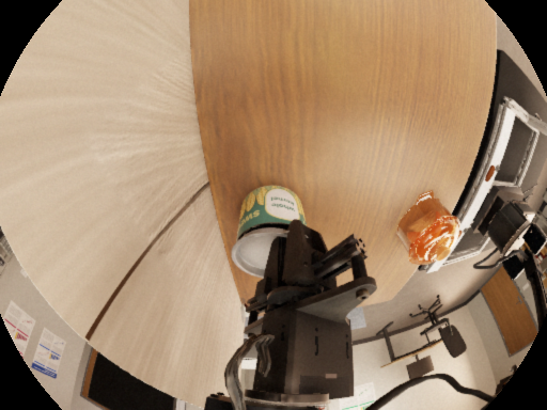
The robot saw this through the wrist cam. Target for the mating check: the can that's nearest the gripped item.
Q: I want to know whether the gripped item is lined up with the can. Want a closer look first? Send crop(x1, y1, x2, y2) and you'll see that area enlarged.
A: crop(190, 160, 340, 310)
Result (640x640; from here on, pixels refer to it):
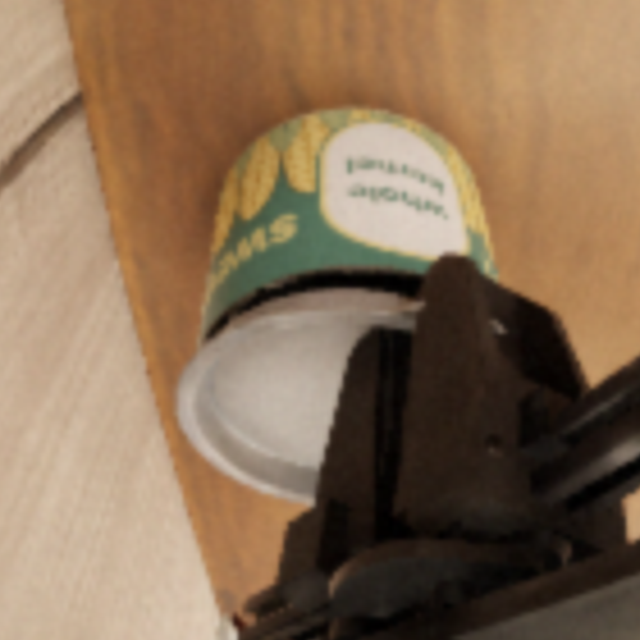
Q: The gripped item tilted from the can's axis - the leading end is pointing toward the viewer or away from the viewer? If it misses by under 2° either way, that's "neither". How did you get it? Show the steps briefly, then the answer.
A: If it were straight, the gripped item would be seen about 50° from end-on
It's seen about 54° from end-on
Its tail end leans 54 - 50 = 4° away from the viewer, so its leading end points toward the viewer
=> Toward
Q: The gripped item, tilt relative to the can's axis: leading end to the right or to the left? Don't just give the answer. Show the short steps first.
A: Leading end at [354, 391]
10 mm back along its center line: [351, 434]
If it were straight, that would be at [355, 431]
The difference has a component of 4.1 px to the left
At about 5.39 px/mm, that's 4.1 / 5.39 = 0.8 mm
Its tail end leans asin(0.8 / 10) = 5° that way, so its leading end points to the right
=> Right
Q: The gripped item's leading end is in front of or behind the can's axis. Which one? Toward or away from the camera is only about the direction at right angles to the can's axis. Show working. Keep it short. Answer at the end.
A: Leading end at [354, 391], can at [355, 384]
Gap along the axis ≈ 5.6 mm
Pushed straight in, it lands at [353, 369]
Its miss has a component of 15.0 px toward the viewer
Scale that way ≈ 3.27 px/mm
Offset = 15.0 / 3.27 = 4.6 mm
=> In front
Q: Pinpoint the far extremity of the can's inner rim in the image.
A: [359, 472]
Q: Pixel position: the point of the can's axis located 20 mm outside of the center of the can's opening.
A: [359, 465]
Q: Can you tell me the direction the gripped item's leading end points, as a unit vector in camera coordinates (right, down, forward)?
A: [0.04, -0.66, 0.75]
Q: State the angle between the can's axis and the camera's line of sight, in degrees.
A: 49
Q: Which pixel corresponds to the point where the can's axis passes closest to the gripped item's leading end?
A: [356, 406]
